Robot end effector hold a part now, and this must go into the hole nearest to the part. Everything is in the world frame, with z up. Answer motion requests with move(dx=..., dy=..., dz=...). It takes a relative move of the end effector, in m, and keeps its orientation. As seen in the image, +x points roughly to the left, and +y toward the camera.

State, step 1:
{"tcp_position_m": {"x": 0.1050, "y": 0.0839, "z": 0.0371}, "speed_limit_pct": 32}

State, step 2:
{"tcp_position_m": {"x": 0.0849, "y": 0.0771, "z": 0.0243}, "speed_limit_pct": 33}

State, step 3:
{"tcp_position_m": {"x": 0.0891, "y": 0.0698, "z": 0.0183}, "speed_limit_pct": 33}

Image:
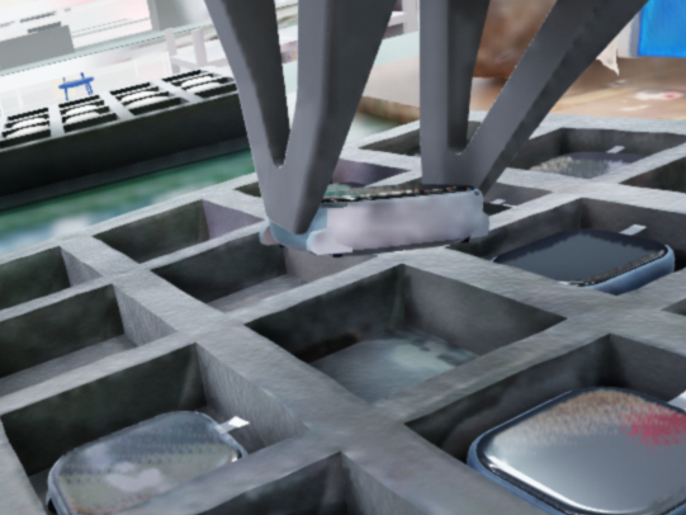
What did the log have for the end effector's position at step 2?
{"x": 0.0849, "y": 0.0771, "z": 0.0243}
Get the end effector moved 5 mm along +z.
move(dx=0.0000, dy=0.0000, dz=0.0050)
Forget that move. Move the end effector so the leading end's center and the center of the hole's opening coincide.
move(dx=-0.0039, dy=-0.0022, dz=-0.0224)
